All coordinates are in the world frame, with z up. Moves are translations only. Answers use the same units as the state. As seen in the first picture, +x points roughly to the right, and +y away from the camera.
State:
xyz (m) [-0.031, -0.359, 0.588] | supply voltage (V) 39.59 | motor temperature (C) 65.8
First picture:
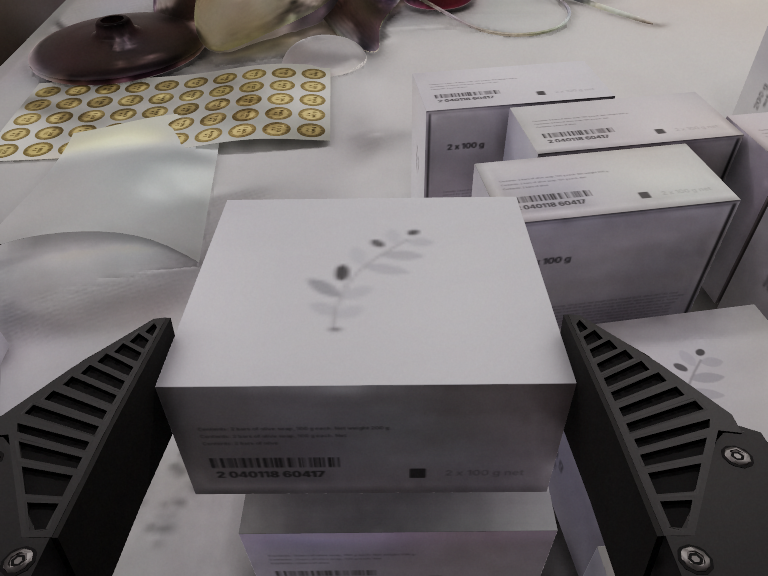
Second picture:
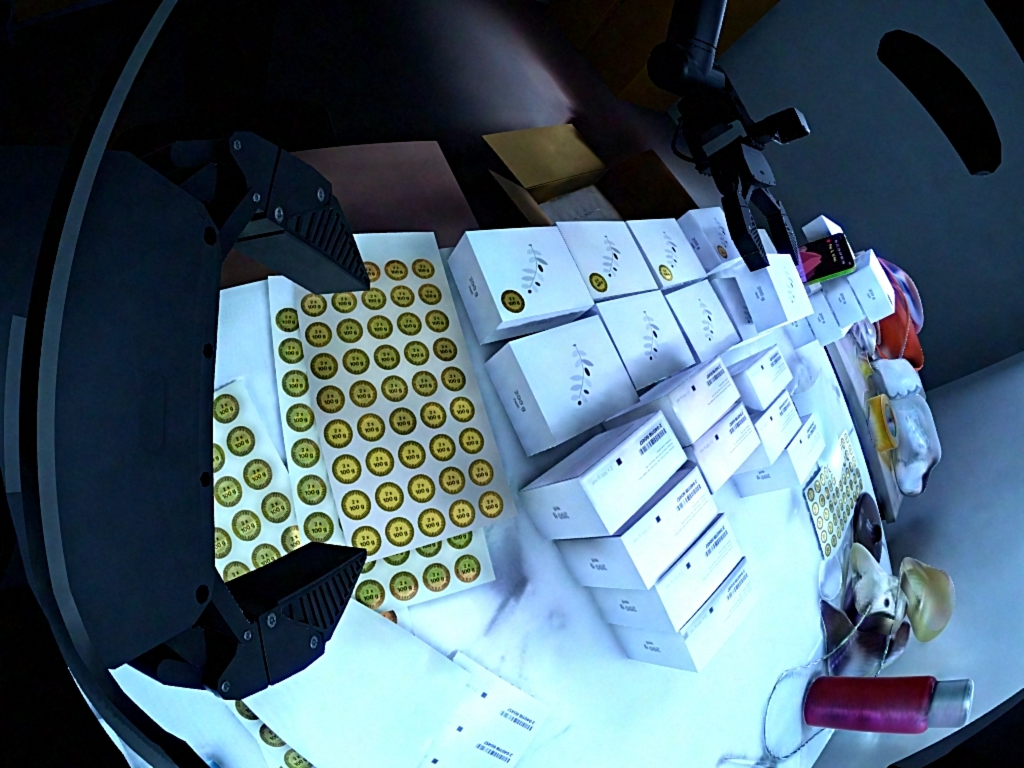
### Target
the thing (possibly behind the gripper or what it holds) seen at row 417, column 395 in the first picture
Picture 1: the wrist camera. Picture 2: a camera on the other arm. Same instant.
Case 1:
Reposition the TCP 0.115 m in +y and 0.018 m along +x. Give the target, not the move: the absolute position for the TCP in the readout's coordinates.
[-0.013, -0.244, 0.588]
